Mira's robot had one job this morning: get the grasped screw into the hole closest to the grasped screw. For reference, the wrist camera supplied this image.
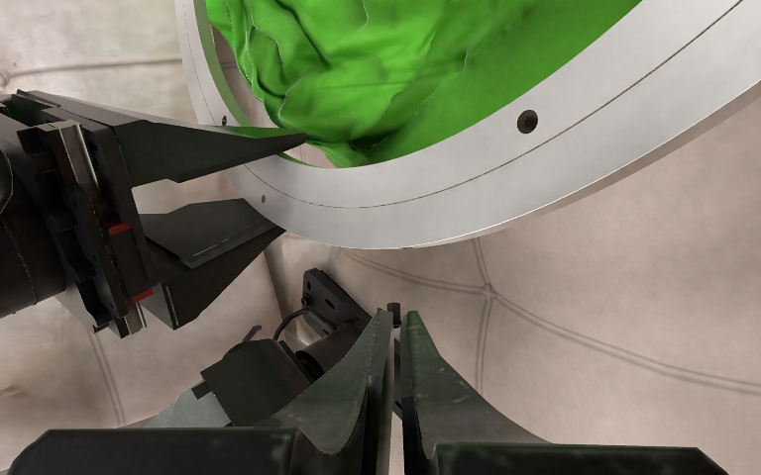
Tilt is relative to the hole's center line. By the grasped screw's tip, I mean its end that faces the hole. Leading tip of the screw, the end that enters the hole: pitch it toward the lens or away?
Toward the lens
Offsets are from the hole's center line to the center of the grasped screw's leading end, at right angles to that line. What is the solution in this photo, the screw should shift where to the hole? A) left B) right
B
